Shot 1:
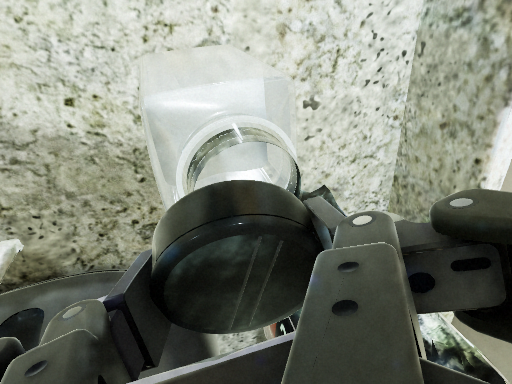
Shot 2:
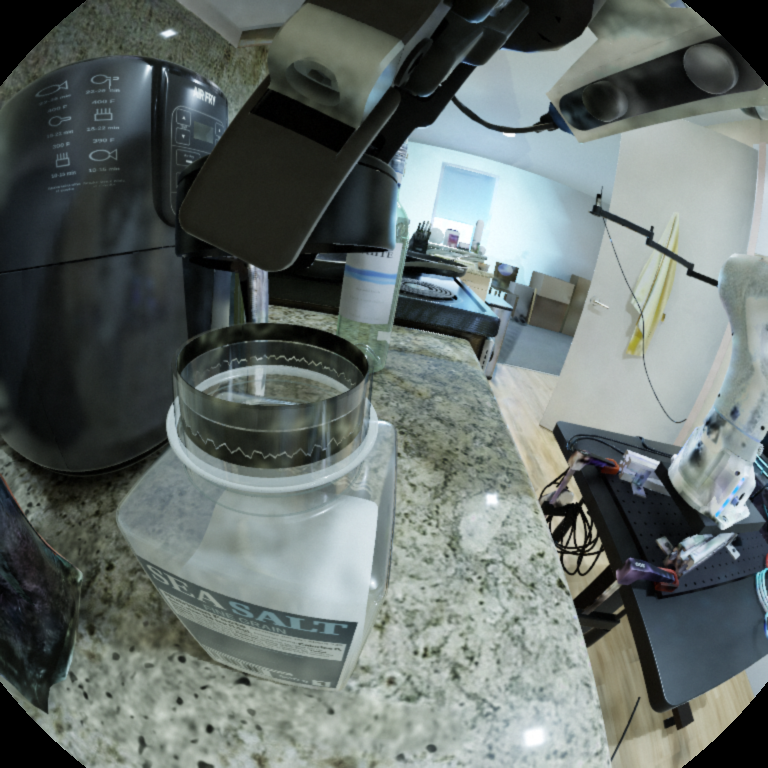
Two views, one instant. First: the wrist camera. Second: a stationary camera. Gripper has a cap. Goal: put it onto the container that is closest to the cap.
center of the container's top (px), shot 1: (249,194)
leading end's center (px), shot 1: (234,241)
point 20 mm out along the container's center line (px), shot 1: (264,221)
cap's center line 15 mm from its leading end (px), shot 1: (240,276)
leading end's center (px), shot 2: (285,250)
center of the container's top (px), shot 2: (272,353)
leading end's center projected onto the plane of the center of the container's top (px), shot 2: (278,335)
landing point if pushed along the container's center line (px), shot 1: (221,207)

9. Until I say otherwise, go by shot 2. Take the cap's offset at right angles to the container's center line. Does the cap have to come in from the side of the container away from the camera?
Yes

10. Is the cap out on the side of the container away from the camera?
Yes

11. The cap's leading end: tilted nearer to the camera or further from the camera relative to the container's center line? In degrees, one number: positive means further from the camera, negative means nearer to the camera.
-9

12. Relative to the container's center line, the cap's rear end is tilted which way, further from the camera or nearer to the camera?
further

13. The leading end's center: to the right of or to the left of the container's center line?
right

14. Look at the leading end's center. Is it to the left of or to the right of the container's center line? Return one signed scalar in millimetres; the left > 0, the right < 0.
-1

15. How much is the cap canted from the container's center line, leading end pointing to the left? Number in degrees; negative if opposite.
-5

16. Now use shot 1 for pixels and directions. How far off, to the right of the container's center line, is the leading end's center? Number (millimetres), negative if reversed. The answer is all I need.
-13

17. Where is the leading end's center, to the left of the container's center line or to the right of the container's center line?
left
